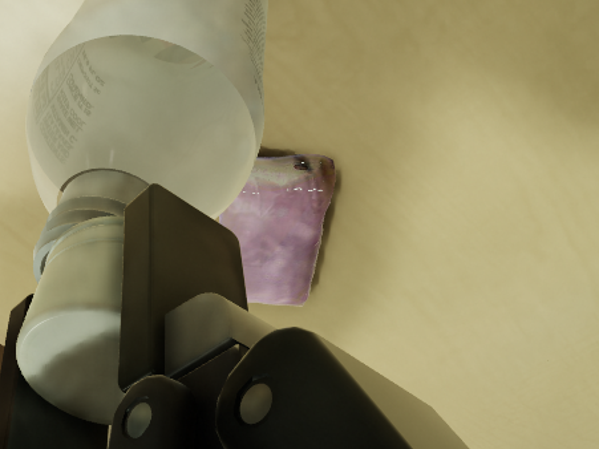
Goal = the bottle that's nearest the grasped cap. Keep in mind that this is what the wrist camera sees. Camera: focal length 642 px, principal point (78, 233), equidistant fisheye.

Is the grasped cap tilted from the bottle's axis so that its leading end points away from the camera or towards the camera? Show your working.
Leading end at (127, 282)
20 mm back along its center line: (106, 359)
If it were straight, that would be at (102, 366)
The difference has a component of 7.0 px towards the camera
At about 3.19 px/mm, that's 7.0 / 3.19 = 2.2 mm
Its rear end leans asin(2.2 / 20) = 6° that way, so its leading end points away from the camera
Answer: Away
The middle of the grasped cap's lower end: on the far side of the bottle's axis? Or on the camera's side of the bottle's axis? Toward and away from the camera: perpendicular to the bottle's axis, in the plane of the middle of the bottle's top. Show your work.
Leading end at (127, 282), bottle at (90, 280)
Gap along the axis ≈ 4.9 mm
Pushed straight on, it lands at (132, 264)
Its miss has a component of 28.0 px towards the camera
Scale that way ≈ 3.24 px/mm
Offset = 28.0 / 3.24 = 8.6 mm
Answer: Camera's side
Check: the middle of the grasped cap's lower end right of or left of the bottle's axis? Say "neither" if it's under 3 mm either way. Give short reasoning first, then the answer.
Leading end at (127, 282), bottle at (90, 280)
Gap along the axis ≈ 4.9 mm
Pushed straight on, it lands at (132, 264)
Its miss has a component of 35.2 px right
Scale that way ≈ 4.93 px/mm
Offset = 35.2 / 4.93 = 7.1 mm
Answer: Right
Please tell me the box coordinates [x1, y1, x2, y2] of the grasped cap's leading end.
[46, 214, 210, 340]
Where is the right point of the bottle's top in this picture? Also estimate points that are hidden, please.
(147, 299)
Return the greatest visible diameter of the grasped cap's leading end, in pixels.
166 px
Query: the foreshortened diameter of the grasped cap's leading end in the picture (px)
122 px
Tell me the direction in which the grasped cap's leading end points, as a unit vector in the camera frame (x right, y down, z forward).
[0.23, -0.60, 0.76]
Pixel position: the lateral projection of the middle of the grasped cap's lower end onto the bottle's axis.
(84, 298)
